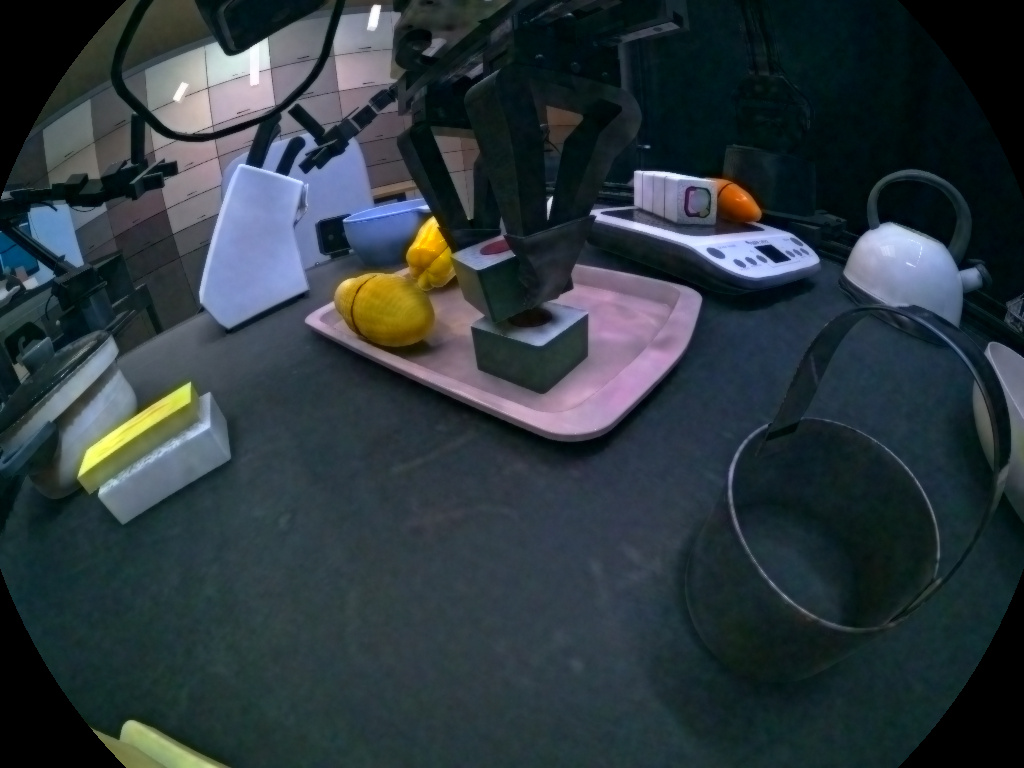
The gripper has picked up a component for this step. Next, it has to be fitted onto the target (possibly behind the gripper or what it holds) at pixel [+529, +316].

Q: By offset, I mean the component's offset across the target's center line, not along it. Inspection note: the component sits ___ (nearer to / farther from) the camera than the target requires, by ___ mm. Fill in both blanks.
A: Farther from, 6 mm
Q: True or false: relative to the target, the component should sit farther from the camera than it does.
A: False
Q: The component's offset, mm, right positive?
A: -5 mm
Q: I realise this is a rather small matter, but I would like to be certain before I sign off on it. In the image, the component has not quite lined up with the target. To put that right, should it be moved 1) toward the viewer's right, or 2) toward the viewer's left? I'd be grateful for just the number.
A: 1
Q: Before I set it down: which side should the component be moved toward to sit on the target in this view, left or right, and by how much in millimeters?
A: Right, 5 millimeters
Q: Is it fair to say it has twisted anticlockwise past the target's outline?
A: No
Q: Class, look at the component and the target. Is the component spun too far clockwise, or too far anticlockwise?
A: clockwise
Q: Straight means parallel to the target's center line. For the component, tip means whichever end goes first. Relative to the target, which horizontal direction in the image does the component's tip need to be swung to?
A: Left
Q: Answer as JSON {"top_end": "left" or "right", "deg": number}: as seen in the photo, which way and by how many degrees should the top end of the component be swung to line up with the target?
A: {"top_end": "right", "deg": 9.4}
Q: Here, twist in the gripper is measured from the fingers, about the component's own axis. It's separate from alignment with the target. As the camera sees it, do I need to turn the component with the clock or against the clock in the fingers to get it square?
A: against
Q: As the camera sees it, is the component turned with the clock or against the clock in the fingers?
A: with
